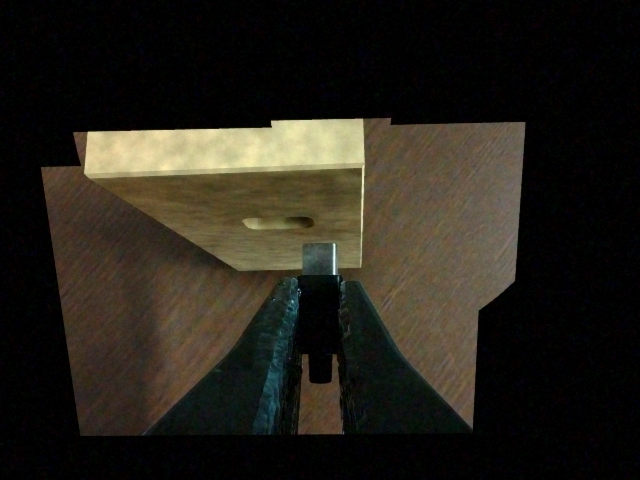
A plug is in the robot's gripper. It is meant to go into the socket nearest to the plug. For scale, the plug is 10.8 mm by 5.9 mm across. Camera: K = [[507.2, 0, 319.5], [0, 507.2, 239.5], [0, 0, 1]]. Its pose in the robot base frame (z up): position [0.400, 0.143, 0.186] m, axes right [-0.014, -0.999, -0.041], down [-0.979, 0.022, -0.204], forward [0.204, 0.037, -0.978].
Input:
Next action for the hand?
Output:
Swing the plug's back end 4° to the near side, pivoting on its leading end. Twist it 3° clockwise, as seen from its back end. Shift the plug 9.4 mm left and 2.2 mm to the near side. Then guide it straight in.
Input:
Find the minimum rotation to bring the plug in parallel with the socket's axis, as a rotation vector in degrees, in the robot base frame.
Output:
[0, 4, 1]
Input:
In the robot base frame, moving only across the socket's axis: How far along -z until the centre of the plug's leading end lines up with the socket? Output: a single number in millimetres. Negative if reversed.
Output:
-3.0
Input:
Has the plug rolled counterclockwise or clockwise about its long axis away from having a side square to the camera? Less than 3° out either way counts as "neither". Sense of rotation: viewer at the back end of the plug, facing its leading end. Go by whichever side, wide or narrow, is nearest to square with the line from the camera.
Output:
Counterclockwise
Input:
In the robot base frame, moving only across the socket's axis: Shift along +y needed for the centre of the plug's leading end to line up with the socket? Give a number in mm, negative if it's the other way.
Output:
+9.2
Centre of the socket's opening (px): (279, 223)
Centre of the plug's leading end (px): (319, 243)
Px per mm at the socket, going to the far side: 1.0
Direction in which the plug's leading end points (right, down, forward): [-0.01, -0.99, 0.13]
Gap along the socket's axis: 4.3 mm
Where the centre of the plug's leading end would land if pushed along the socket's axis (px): (319, 225)
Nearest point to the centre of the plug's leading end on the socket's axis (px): (279, 241)
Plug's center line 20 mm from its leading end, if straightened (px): (321, 330)
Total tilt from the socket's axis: 4°
